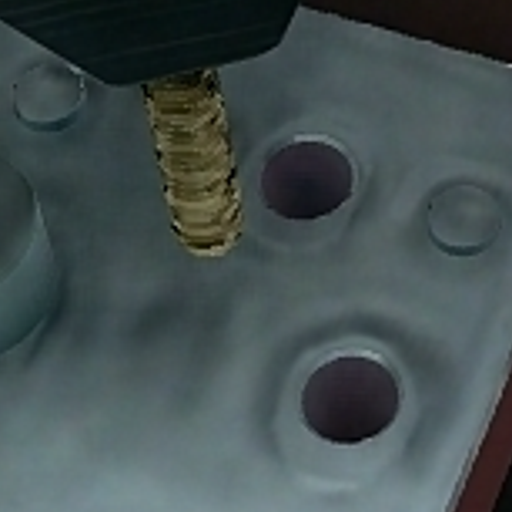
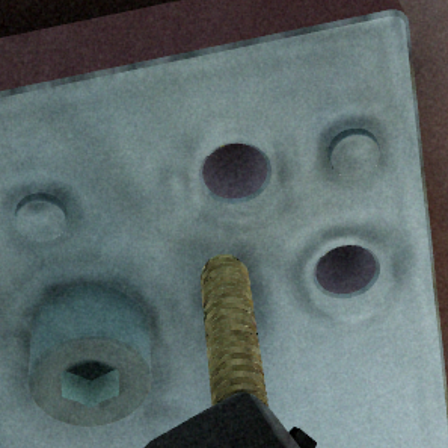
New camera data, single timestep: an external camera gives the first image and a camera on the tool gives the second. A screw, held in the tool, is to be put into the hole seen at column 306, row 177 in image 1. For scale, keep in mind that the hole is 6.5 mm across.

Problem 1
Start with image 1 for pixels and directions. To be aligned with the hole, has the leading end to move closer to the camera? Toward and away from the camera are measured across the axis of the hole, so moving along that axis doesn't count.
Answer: no

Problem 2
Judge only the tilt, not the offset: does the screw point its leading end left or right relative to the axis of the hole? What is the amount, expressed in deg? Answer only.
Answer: left, 0.4°

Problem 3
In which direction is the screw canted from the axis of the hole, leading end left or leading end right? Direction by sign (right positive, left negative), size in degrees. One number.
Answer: -0.4

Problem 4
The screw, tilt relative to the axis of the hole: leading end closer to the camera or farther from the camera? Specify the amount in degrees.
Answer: closer, 2.0°

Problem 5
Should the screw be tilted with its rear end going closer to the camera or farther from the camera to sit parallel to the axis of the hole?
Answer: closer

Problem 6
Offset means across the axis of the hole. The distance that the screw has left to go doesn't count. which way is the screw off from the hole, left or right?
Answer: left

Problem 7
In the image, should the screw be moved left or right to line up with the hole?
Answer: Right

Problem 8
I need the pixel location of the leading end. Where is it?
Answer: [212, 236]

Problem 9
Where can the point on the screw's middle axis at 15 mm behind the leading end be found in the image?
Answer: [186, 106]

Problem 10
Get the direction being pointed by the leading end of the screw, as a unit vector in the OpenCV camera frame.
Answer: [-0.01, 0.63, 0.78]

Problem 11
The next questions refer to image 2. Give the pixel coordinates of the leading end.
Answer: [224, 268]

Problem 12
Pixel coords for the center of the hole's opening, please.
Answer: [235, 173]

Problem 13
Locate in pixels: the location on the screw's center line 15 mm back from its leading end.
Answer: [236, 366]

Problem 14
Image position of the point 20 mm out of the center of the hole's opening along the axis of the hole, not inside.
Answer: [258, 301]

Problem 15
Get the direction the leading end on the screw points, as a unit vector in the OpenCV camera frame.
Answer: [-0.08, -0.53, 0.84]

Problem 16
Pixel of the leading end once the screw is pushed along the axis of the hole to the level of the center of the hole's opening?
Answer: [220, 246]

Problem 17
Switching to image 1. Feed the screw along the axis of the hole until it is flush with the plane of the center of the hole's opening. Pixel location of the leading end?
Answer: [217, 264]

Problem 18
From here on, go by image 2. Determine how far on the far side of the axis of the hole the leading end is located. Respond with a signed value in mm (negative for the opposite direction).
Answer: 9

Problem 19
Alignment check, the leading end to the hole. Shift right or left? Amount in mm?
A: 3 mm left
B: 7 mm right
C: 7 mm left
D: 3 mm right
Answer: D

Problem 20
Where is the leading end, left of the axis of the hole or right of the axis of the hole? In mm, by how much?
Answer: left, 3 mm
